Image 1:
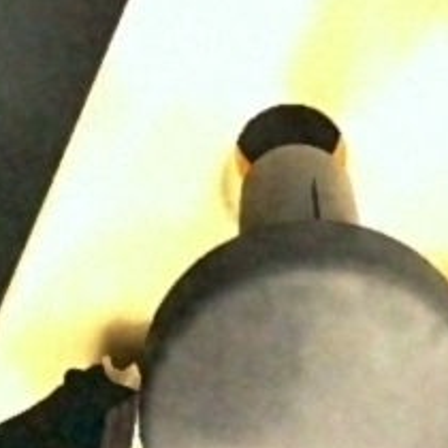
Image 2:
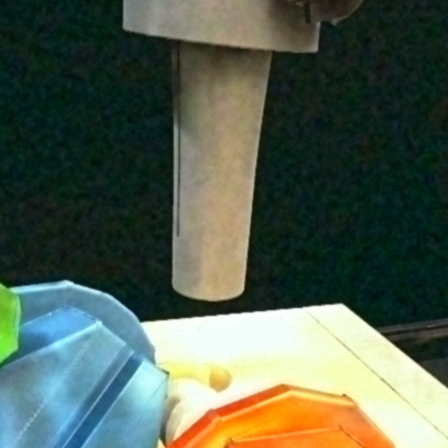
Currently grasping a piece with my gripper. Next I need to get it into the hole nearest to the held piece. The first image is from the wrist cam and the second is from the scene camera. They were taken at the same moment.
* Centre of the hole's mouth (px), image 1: (290, 157)
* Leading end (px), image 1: (296, 196)
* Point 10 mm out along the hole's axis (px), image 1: (292, 185)
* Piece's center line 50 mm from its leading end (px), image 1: (312, 399)
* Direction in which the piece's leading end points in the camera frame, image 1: [-0.01, -0.32, 0.95]
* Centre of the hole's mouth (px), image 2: (194, 377)
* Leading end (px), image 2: (208, 287)
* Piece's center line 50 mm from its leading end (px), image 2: (223, 10)
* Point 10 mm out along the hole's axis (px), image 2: (196, 333)
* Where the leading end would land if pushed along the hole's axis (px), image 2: (203, 373)
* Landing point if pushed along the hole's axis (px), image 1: (291, 141)

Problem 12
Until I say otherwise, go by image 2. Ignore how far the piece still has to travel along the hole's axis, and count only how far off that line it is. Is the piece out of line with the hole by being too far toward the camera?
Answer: No

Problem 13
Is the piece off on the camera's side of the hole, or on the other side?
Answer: the other side

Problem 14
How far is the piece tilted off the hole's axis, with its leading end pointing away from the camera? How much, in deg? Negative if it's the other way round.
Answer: -0.5

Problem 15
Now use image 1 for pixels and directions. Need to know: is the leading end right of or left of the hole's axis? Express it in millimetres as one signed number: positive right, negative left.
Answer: 0.3

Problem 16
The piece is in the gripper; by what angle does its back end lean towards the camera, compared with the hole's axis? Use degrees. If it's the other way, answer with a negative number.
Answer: 0.3

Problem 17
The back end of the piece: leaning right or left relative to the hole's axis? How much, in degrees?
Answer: Left, 0.3°

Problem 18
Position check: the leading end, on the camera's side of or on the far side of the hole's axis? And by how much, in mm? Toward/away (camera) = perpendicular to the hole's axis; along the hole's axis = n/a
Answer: Camera's side, 2.3 mm

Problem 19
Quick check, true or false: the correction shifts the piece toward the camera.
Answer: False
